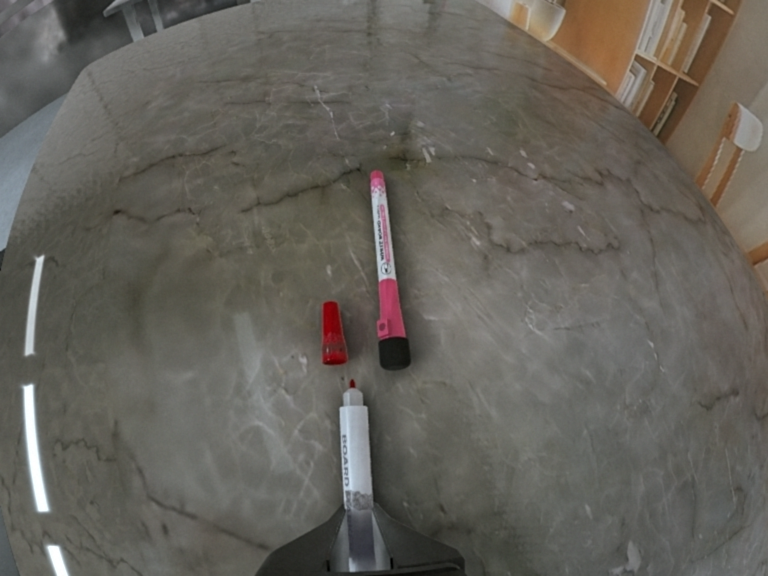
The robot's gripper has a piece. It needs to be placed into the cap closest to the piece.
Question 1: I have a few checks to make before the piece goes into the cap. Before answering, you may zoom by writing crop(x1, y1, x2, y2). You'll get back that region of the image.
crop(310, 340, 410, 440)
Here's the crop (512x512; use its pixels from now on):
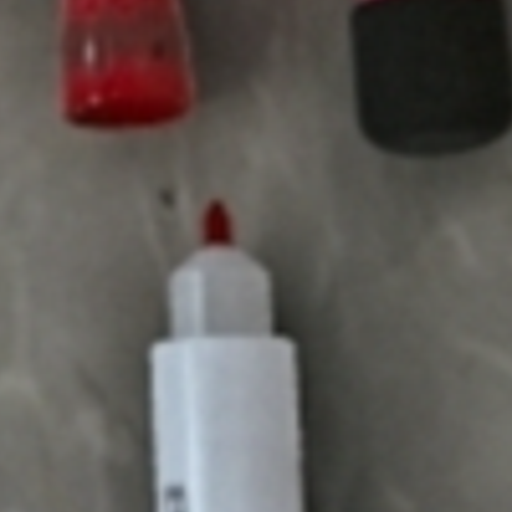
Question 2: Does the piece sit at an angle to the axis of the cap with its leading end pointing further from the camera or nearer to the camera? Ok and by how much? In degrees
further, 1°
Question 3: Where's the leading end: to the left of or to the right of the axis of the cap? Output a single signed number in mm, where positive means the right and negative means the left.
8.0
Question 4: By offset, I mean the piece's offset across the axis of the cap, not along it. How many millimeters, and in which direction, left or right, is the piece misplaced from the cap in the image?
8.0 mm, right
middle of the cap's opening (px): (129, 114)
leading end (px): (216, 198)
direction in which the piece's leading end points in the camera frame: [-0.07, -0.89, 0.45]
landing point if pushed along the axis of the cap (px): (205, 103)
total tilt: 4°
